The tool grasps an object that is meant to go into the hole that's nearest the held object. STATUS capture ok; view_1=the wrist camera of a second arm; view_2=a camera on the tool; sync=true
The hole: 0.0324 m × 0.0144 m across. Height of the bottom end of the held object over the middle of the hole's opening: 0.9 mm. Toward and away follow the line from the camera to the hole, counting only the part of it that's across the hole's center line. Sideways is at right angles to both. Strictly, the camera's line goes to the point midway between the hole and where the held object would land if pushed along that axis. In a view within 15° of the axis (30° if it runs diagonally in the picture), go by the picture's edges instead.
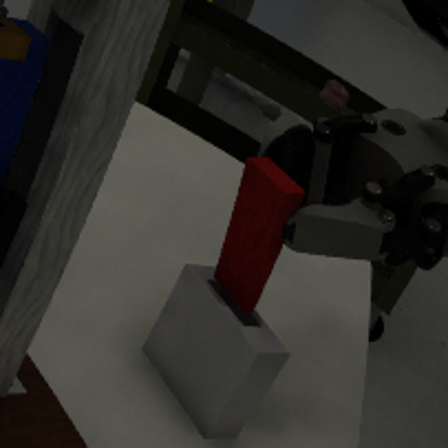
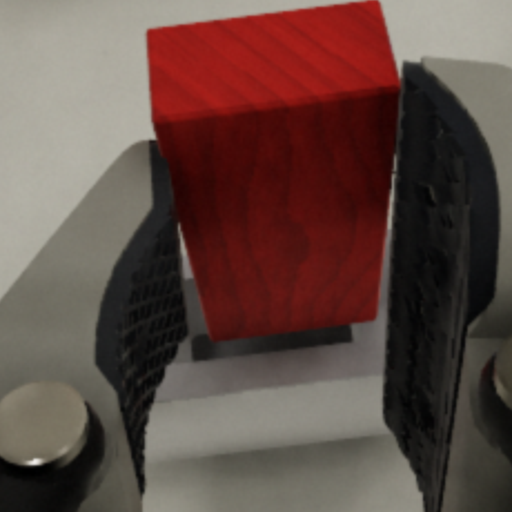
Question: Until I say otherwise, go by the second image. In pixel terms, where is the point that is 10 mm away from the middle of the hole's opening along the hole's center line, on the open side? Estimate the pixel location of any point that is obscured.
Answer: (258, 292)
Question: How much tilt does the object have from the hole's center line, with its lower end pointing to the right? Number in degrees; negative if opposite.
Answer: -2
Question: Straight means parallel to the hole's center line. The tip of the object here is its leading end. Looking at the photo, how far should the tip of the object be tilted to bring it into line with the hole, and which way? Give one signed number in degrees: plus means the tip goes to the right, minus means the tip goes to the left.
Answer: 2°
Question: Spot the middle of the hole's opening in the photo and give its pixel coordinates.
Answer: (262, 310)
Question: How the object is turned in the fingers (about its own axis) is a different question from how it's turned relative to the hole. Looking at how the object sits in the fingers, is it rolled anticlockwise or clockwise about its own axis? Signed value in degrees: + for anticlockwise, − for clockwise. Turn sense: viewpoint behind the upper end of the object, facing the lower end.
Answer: +6
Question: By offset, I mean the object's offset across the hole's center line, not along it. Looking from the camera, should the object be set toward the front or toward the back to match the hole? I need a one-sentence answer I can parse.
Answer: It should be set toward the back.
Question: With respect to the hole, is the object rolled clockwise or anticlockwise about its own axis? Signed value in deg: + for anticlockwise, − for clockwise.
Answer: +1
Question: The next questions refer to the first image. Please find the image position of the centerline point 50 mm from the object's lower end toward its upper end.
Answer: (264, 207)
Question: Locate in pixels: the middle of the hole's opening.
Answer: (234, 303)
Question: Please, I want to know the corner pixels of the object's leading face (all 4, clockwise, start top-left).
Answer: (212, 276), (219, 276), (253, 314), (245, 315)
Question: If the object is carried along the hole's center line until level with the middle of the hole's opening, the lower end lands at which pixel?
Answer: (231, 296)
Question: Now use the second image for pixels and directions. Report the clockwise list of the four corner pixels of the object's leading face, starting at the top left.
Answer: (207, 315), (372, 293), (378, 322), (210, 345)
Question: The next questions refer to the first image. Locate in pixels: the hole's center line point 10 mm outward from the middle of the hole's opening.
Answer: (243, 286)
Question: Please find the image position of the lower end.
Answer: (232, 295)
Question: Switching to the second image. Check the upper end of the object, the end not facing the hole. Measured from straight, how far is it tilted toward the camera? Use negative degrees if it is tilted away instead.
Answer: -10°
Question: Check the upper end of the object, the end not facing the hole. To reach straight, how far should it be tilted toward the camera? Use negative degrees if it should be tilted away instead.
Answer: 10°
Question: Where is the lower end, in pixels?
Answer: (292, 319)
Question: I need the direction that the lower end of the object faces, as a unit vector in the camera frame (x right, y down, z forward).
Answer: [0.07, 0.60, 0.80]
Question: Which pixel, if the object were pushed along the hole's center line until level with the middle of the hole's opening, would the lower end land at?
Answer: (292, 320)
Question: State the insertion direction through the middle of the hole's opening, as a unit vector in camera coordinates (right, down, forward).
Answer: [0.07, 0.45, 0.89]
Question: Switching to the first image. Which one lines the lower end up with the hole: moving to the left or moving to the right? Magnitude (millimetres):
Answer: Right, 3 mm
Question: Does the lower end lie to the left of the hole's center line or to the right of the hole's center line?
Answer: Left
